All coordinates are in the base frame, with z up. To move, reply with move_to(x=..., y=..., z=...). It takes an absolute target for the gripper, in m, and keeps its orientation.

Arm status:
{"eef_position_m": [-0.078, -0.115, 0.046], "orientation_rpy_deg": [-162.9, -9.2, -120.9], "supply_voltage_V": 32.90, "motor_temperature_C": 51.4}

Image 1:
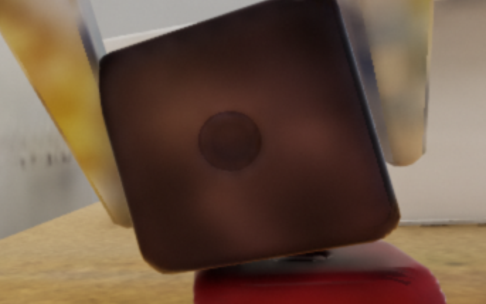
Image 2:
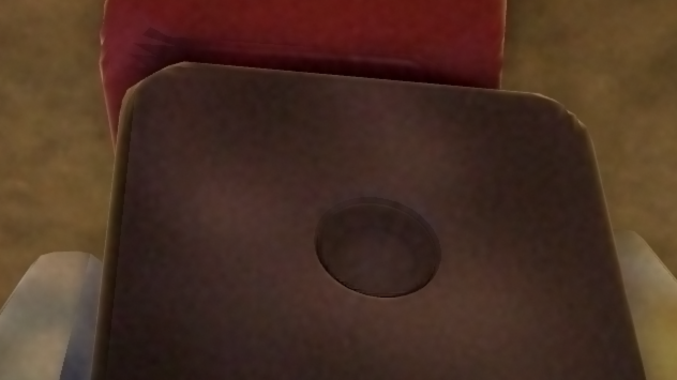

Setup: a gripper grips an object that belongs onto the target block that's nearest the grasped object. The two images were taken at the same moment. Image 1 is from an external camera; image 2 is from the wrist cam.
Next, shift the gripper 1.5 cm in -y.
move_to(x=-0.078, y=-0.130, z=0.046)

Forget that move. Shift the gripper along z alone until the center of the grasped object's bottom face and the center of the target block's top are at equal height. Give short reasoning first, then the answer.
Now at [-0.078, -0.115, 0.046]
Move by [0.000, 0.000, -0.003]
x: -0.078 + 0.000 = -0.078
y: -0.115 + 0.000 = -0.115
z: 0.046 - 0.003 = 0.043
Answer: move_to(x=-0.078, y=-0.115, z=0.043)
